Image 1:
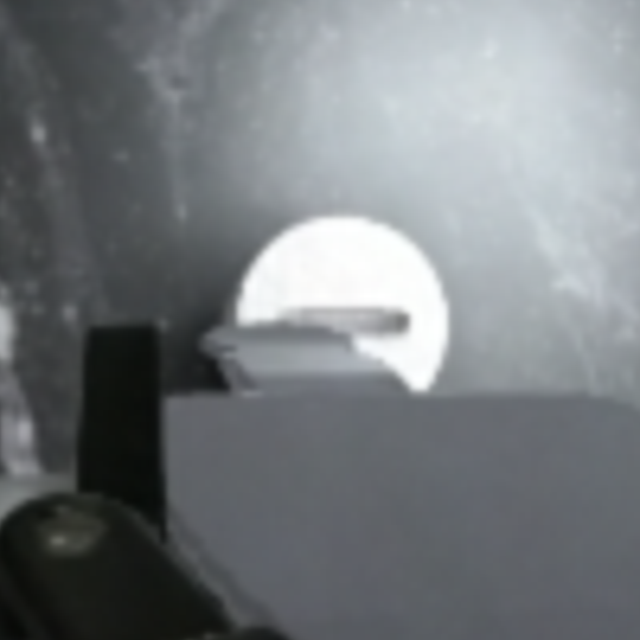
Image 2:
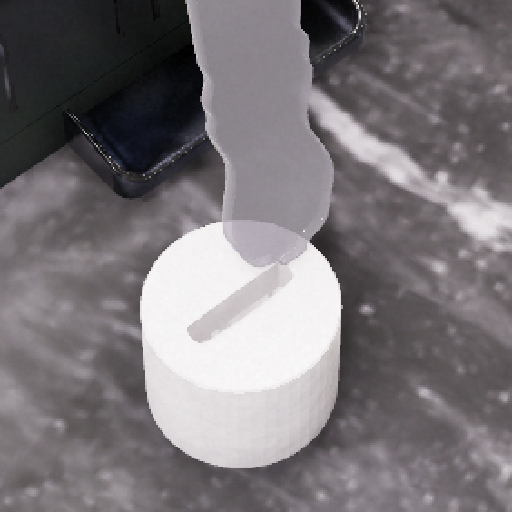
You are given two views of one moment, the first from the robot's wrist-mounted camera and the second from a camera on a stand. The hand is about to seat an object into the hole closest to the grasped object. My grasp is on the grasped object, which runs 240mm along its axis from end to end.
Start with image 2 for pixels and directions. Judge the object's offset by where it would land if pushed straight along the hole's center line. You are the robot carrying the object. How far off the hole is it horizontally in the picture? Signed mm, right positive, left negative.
+10 mm
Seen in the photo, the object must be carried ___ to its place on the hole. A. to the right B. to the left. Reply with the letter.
B
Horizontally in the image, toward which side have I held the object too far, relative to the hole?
The right.
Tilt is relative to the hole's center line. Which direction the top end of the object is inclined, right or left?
It is inclined to the left.
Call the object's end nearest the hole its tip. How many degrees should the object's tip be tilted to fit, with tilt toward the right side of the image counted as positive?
-7°
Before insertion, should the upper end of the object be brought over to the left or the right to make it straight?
right
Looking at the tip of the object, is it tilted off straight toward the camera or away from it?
Toward
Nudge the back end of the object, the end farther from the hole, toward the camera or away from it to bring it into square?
Toward the camera
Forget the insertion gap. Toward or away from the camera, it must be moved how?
Toward the camera
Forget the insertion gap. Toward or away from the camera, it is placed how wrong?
Too far away from the camera
